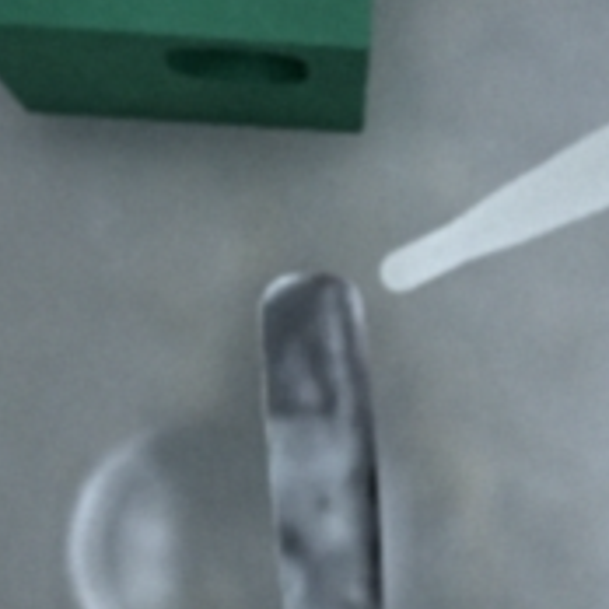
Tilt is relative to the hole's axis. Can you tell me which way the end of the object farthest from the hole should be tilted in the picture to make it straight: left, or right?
Left
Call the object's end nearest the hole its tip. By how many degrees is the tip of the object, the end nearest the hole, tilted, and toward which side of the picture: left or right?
5° to the left
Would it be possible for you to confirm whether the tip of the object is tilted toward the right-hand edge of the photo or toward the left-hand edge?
It is tilted toward the left-hand edge.
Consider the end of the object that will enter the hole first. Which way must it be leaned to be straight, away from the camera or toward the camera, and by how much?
Toward the camera, 10°
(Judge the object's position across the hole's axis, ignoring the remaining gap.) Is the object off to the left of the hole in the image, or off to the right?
It's off to the right.
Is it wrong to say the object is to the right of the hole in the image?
No
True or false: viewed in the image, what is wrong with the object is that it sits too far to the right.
True
